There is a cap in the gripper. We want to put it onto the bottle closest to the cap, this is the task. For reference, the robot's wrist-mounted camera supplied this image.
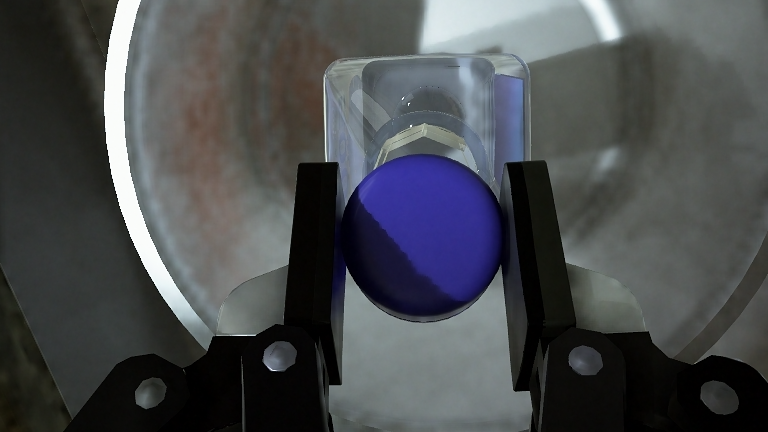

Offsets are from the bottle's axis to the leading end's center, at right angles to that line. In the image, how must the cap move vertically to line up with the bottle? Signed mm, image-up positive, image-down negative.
+10.9 mm
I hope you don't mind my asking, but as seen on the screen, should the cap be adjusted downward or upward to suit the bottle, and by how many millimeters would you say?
Upward, 10.9 mm
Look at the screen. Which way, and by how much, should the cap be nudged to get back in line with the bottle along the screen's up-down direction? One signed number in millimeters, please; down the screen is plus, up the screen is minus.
-10.9 mm
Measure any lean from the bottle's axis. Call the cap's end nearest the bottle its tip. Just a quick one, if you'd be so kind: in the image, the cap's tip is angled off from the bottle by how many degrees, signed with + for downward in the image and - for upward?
+23°
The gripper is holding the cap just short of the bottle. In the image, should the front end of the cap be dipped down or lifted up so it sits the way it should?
up
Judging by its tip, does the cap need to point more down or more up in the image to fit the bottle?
up
